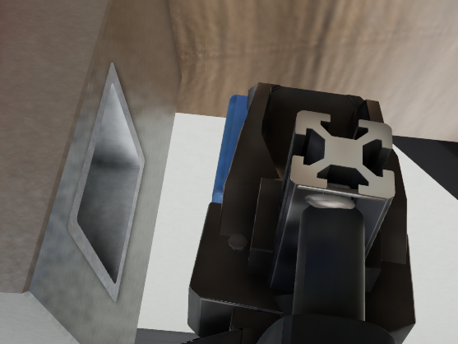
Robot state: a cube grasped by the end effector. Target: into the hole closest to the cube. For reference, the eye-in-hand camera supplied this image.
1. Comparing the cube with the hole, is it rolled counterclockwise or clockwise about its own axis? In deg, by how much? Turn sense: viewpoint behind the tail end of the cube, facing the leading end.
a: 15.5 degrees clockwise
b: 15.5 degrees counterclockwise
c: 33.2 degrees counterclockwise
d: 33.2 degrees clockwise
a
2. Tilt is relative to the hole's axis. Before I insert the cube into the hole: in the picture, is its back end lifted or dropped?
Dropped
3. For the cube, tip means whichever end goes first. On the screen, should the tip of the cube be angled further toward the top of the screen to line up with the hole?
No
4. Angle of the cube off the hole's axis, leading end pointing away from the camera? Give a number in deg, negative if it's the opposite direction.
-4.7
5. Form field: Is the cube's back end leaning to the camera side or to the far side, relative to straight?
The back end leans 4.7° to the far side.
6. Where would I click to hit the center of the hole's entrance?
(114, 187)
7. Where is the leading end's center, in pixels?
(216, 191)
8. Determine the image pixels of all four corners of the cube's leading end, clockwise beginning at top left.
(230, 91), (220, 190), (202, 293), (211, 192)
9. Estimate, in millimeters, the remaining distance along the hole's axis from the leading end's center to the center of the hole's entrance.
21.5 mm
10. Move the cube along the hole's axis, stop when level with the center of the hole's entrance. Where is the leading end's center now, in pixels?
(113, 186)
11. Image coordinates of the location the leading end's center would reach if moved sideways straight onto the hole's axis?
(216, 192)
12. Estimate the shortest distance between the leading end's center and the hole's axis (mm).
0.3 mm
